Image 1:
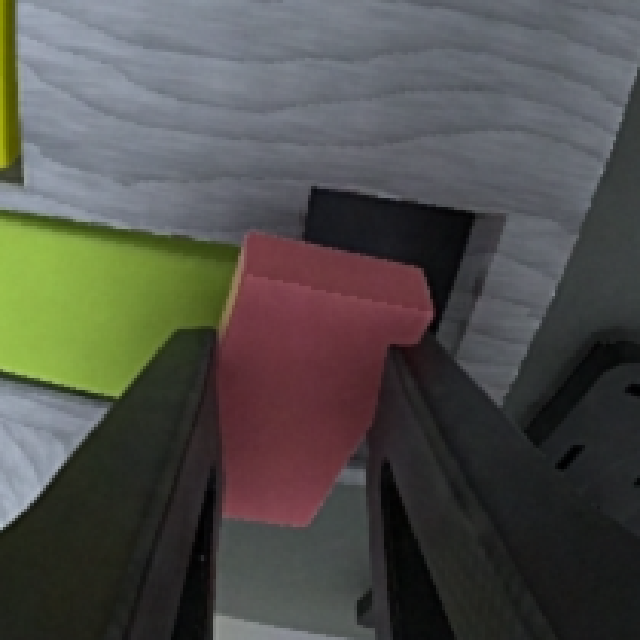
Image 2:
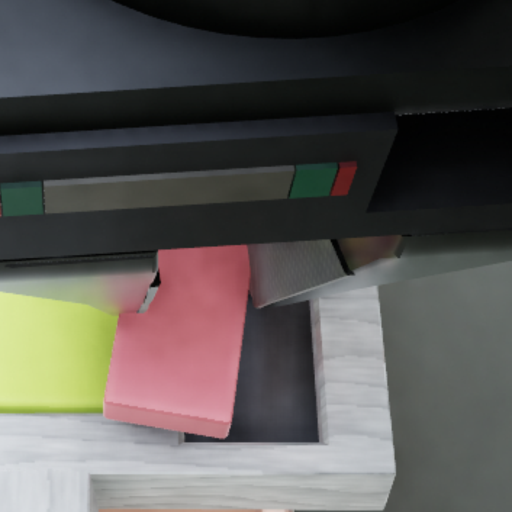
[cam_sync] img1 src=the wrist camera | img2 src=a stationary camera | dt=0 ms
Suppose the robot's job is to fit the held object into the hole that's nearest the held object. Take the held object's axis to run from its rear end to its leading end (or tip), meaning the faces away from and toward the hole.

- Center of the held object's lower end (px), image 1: (282, 385)
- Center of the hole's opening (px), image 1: (366, 357)
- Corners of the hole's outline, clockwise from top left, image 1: (307, 185), (504, 216), (405, 471), (263, 455)
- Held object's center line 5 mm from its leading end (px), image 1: (282, 416)
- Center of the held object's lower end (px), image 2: (183, 303)
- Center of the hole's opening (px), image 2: (247, 309)
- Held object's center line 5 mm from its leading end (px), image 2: (185, 289)
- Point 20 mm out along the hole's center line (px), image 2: (250, 247)
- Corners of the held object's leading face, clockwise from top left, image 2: (145, 180), (258, 197), (226, 441), (102, 419)
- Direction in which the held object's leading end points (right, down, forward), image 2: [0.03, 0.48, 0.87]
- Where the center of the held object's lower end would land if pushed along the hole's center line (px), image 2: (184, 318)
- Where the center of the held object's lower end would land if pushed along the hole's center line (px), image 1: (285, 355)
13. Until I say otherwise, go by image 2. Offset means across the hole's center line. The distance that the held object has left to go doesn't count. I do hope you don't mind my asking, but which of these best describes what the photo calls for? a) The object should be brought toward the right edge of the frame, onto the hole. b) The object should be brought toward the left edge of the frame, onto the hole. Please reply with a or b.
a
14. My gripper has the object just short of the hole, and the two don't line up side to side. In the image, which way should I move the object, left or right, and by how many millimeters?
Right, 10 mm
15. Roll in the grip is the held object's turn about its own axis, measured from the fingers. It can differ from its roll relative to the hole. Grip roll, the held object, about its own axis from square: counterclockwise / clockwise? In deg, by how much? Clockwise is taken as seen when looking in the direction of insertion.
Clockwise, 14°
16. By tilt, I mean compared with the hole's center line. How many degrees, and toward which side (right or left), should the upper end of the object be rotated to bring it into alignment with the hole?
5° to the left
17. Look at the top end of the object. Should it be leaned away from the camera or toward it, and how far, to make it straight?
Away from the camera, 2 degrees
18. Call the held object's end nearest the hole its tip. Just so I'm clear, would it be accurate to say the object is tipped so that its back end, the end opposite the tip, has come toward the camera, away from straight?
Yes
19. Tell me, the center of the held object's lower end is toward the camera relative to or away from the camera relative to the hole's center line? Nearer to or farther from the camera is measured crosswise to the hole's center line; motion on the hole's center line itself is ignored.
Toward
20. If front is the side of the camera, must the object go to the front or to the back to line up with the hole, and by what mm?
To the back, 2 mm.
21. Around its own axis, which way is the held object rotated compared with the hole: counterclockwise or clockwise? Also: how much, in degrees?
Clockwise, 8°
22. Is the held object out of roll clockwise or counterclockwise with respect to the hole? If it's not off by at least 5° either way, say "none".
Clockwise
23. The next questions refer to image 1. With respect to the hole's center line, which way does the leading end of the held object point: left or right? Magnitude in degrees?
Left, 5°
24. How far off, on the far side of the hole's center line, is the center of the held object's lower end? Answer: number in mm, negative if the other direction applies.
0
